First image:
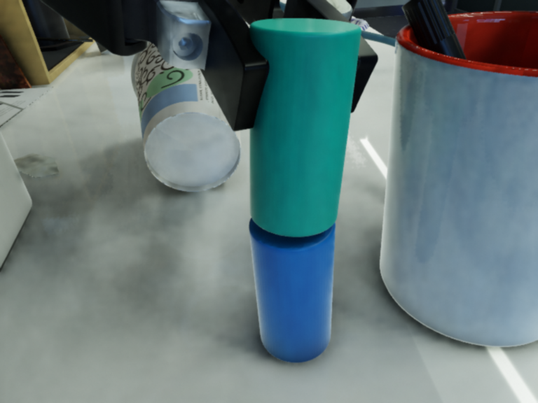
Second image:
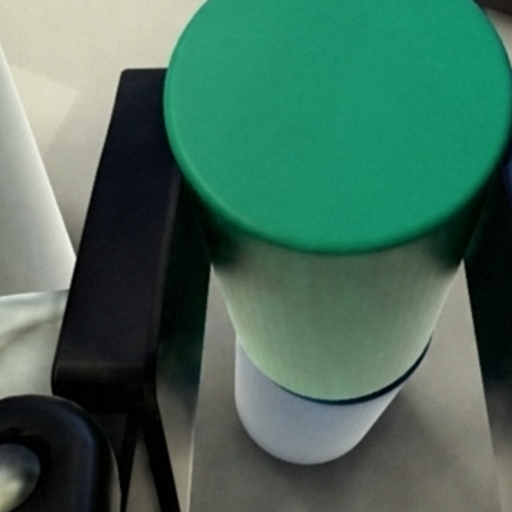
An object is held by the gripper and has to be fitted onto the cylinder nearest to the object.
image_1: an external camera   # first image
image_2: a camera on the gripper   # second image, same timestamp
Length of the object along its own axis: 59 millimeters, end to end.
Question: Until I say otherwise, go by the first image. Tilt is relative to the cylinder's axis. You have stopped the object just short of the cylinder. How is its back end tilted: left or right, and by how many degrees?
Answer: Right, 4°

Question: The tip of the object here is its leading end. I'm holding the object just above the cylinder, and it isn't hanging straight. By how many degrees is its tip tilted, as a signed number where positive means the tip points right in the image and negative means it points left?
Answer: -4°

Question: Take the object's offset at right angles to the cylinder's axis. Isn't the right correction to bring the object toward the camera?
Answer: Yes

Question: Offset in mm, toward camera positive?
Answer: -1 mm

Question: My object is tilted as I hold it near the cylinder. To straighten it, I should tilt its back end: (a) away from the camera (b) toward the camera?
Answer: b

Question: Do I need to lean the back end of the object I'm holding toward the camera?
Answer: Yes.
